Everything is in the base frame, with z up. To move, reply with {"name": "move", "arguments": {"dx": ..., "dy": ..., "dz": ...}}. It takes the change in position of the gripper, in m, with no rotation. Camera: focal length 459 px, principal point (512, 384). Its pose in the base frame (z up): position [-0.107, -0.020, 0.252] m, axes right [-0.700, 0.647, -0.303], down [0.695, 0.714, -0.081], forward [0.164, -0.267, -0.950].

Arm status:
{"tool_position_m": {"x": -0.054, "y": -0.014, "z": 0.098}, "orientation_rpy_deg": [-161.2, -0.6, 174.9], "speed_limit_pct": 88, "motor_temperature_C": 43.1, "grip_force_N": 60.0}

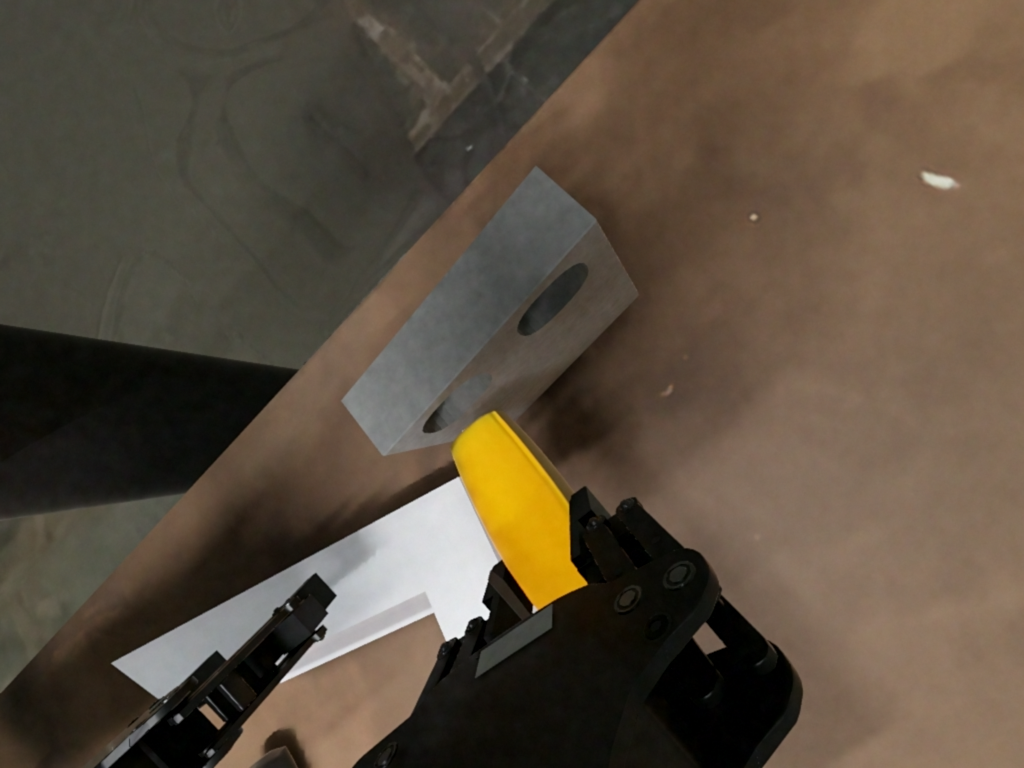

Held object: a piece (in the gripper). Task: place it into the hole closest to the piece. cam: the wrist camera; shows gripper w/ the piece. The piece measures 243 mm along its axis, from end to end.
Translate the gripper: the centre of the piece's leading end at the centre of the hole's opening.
{"name": "move", "arguments": {"dx": -0.002, "dy": -0.009, "dz": 0.005}}
